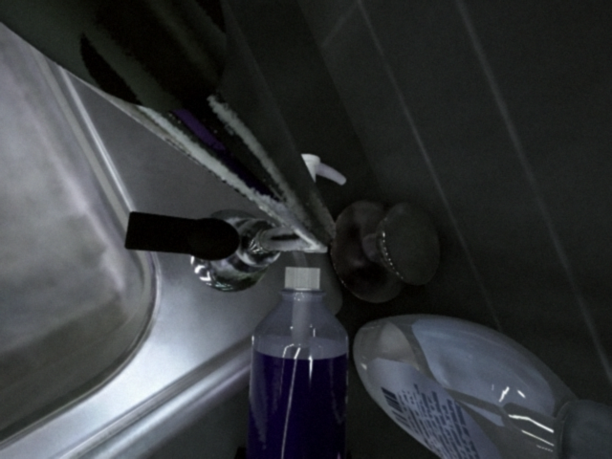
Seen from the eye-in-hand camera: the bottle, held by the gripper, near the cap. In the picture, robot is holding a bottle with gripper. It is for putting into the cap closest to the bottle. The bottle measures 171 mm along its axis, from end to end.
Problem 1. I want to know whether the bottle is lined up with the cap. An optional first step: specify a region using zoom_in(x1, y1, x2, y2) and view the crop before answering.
zoom_in(220, 210, 390, 380)
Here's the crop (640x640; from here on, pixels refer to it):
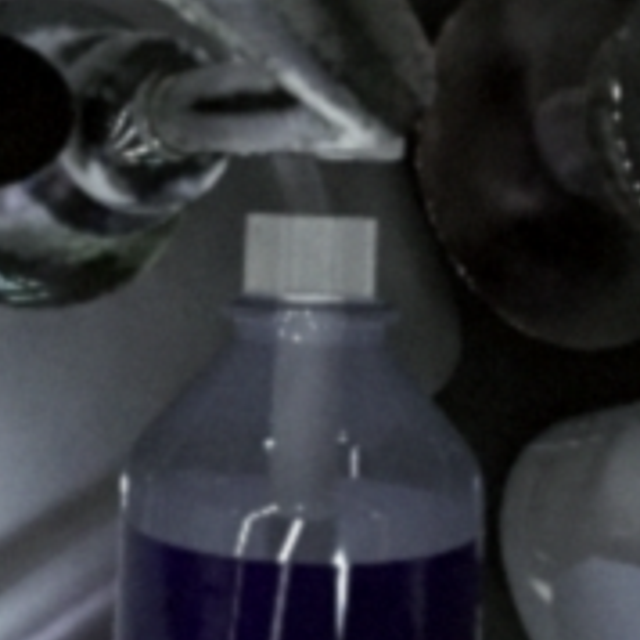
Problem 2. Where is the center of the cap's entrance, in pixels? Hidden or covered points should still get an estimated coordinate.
(315, 155)
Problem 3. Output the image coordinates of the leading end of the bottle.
(313, 216)
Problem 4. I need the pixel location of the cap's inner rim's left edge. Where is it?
(243, 152)
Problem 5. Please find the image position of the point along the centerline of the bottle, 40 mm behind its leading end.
(301, 523)
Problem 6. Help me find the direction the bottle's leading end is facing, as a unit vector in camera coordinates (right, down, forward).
[0.04, -0.99, 0.12]
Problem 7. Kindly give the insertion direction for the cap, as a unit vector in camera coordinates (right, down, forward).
[0.04, -0.99, 0.10]
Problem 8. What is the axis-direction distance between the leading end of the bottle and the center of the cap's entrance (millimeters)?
8.4 mm
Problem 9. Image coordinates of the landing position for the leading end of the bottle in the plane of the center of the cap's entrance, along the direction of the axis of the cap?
(316, 155)
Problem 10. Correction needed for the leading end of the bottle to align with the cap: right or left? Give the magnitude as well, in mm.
Left, 0.1 mm
